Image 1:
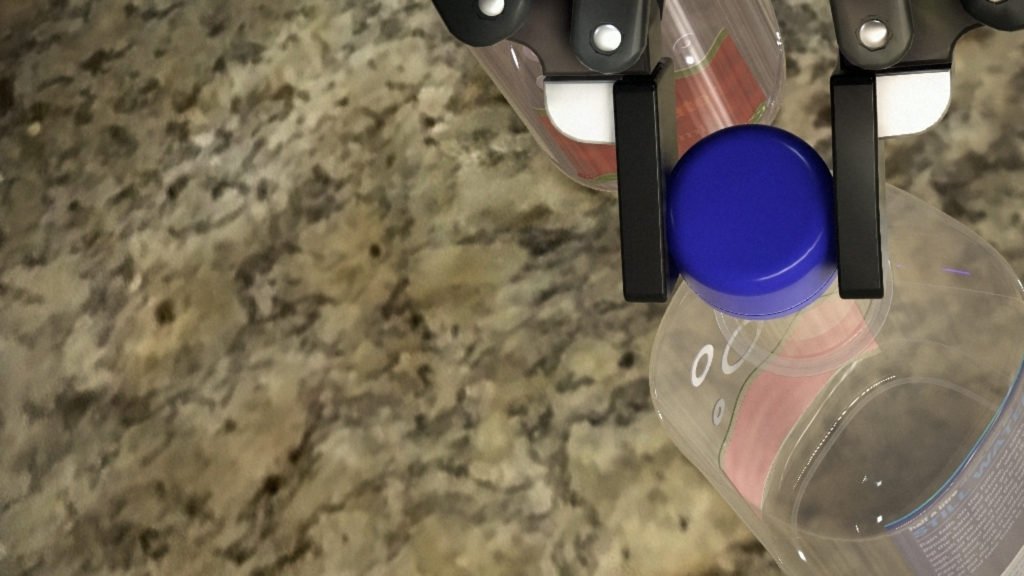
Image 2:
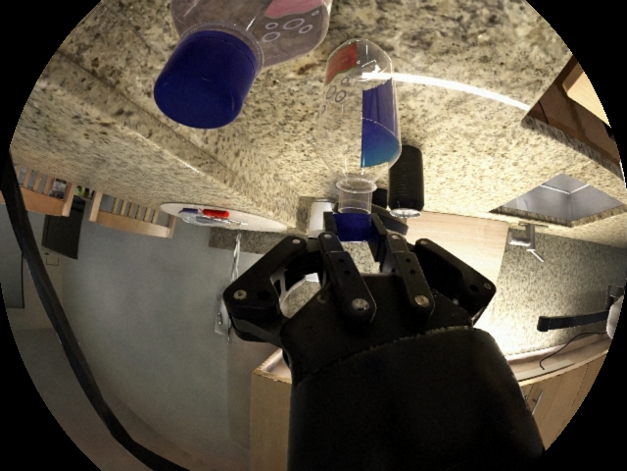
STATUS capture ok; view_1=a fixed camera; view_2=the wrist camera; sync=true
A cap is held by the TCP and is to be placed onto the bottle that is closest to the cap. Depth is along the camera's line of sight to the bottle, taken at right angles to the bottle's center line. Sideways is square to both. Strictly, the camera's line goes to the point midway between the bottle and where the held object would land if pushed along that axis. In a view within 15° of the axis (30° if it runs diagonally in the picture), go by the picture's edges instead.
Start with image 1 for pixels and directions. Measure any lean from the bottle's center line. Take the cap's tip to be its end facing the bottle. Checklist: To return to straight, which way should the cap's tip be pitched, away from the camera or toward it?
The tip should be pitched 8° toward the camera.

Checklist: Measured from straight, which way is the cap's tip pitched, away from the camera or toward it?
The tip is pitched 8° away from the camera.

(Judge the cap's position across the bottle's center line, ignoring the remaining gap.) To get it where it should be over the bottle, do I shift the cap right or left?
right

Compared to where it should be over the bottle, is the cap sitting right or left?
left

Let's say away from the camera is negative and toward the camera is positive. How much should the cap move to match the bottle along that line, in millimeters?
+3 mm

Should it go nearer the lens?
Yes

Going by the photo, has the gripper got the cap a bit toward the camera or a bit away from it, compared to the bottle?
A bit away from the camera, 3 mm.
